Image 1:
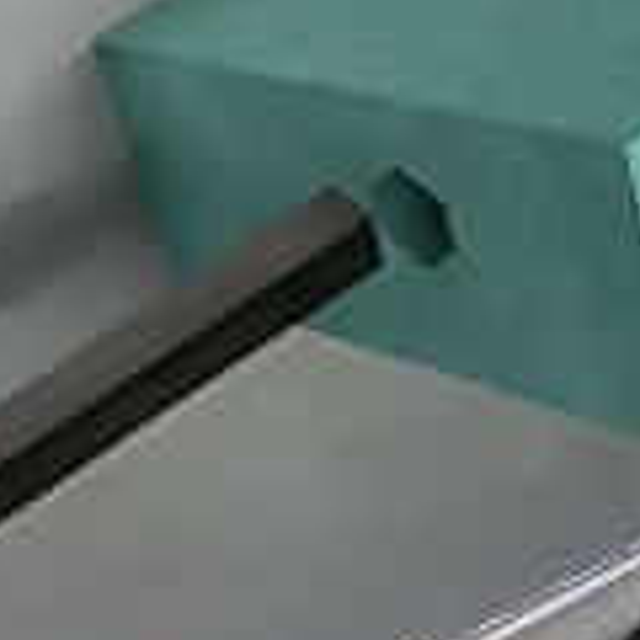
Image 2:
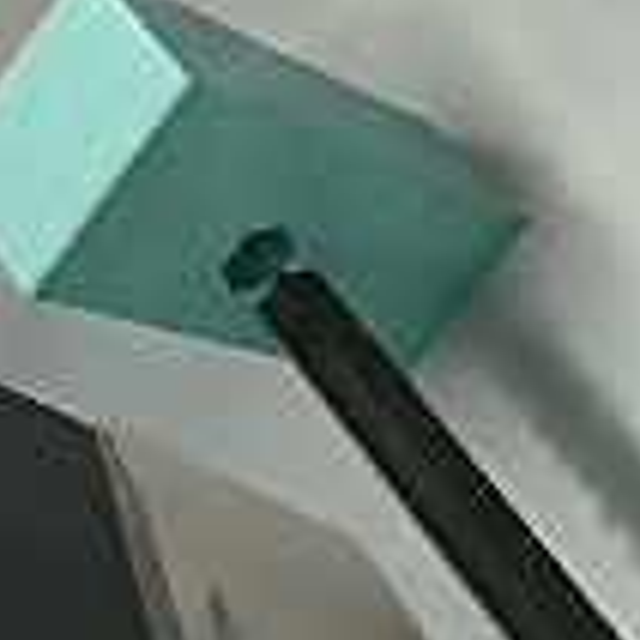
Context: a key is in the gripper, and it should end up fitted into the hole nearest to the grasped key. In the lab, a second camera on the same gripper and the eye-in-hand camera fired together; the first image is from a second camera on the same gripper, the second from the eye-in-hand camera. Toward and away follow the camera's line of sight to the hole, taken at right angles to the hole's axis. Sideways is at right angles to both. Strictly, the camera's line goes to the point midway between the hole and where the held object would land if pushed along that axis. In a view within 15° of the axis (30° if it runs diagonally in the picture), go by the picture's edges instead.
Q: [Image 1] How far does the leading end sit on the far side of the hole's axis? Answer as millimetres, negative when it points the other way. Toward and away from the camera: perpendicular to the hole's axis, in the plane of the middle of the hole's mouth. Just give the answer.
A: +1.6
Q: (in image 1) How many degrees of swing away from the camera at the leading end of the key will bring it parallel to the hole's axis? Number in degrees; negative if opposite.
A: -0.5
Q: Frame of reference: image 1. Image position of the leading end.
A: (346, 231)
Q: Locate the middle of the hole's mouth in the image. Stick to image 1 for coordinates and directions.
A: (413, 218)
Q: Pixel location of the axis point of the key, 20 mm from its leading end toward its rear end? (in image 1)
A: (161, 355)
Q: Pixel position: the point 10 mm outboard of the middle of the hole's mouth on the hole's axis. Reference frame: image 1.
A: (321, 279)
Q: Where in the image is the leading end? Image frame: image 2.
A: (289, 298)
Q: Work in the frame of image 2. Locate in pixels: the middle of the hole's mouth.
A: (258, 259)
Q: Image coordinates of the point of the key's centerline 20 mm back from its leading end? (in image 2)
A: (391, 425)
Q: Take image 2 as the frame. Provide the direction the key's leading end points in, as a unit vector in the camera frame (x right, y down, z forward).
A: [-0.55, -0.50, 0.67]
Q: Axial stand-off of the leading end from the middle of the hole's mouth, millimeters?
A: 4.8 mm
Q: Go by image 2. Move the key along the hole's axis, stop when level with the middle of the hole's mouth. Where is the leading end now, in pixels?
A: (267, 270)
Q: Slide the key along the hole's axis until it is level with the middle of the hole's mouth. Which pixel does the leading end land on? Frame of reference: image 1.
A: (389, 203)
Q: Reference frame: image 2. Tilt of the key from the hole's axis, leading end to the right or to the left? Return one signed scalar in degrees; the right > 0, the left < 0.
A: +0.1
